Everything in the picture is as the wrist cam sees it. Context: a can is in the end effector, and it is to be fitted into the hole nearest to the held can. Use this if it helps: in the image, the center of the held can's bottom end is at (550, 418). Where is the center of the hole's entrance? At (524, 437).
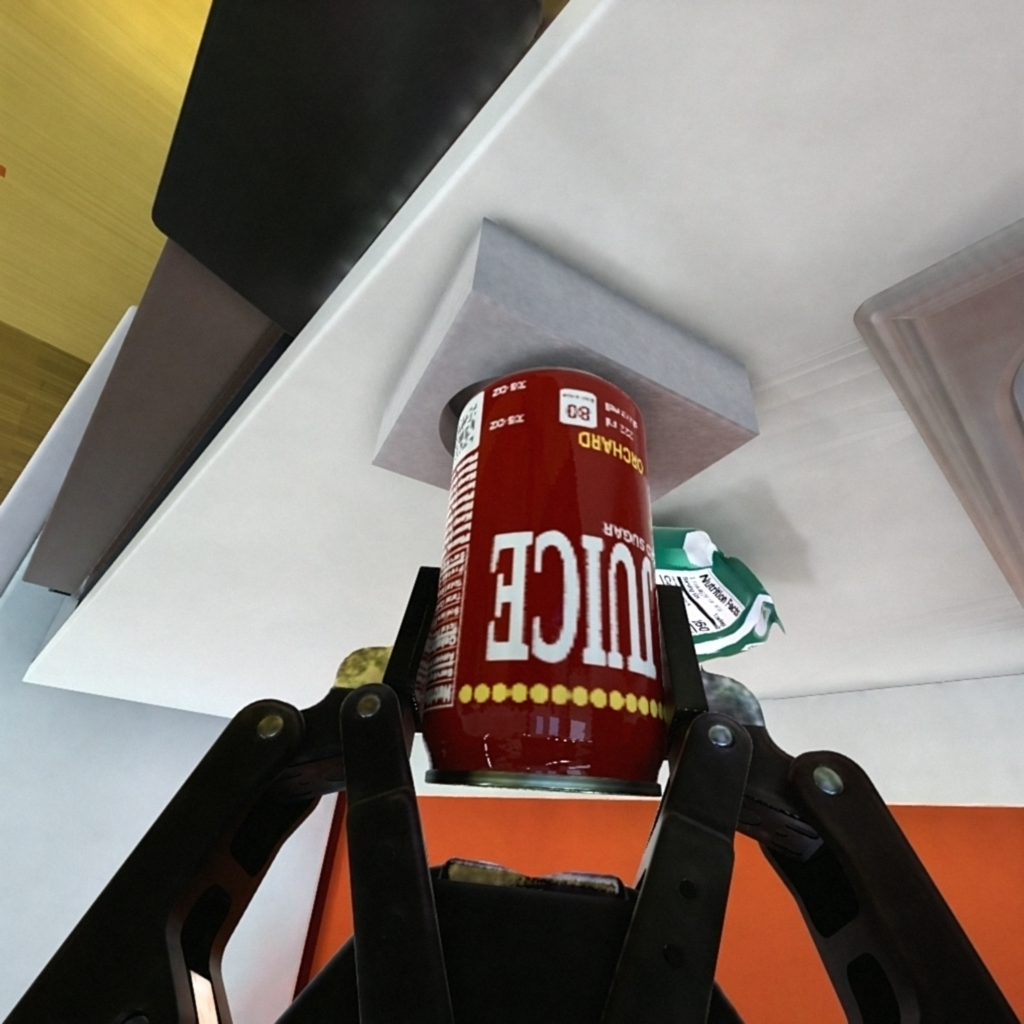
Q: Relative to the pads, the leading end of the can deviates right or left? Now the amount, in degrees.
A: 2° left

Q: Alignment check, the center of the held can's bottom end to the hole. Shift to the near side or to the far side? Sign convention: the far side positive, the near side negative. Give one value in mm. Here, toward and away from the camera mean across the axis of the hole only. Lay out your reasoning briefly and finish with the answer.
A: Leading end at (550, 418), hole at (524, 437)
Gap along the axis ≈ 3.1 mm
Pushed straight in, it lands at (550, 411)
Its miss has a component of 27.4 px to the near side
Scale that way ≈ 1.97 px/mm
Offset = 27.4 / 1.97 = 13.9 mm
Final answer: +13.9

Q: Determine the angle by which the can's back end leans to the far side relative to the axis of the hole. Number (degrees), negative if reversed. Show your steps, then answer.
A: Leading end at (550, 418)
50 mm back along its center line: (547, 566)
If it were straight, that would be at (544, 561)
The difference has a component of 4.4 px to the far side
At about 1.59 px/mm, that's 4.4 / 1.59 = 2.8 mm
Its back end leans asin(2.8 / 50) = 3° that way, so its leading end points to the near side
Final answer: +3

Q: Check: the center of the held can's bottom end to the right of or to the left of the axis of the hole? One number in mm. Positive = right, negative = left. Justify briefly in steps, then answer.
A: Leading end at (550, 418), hole at (524, 437)
Gap along the axis ≈ 3.1 mm
Pushed straight in, it lands at (550, 411)
Its miss has a component of 24.7 px right
Scale that way ≈ 3.03 px/mm
Offset = 24.7 / 3.03 = 8.2 mm
Final answer: +8.2

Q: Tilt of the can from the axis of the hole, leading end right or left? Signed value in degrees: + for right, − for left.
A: -1

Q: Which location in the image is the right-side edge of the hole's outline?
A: (611, 442)

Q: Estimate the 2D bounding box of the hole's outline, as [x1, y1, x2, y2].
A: [439, 374, 611, 485]

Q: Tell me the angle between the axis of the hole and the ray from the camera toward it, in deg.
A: 51

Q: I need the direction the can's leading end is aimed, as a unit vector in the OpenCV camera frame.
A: [0.05, -0.88, 0.46]

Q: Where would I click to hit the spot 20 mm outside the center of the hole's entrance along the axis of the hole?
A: (521, 486)

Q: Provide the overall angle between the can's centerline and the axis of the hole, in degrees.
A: 3
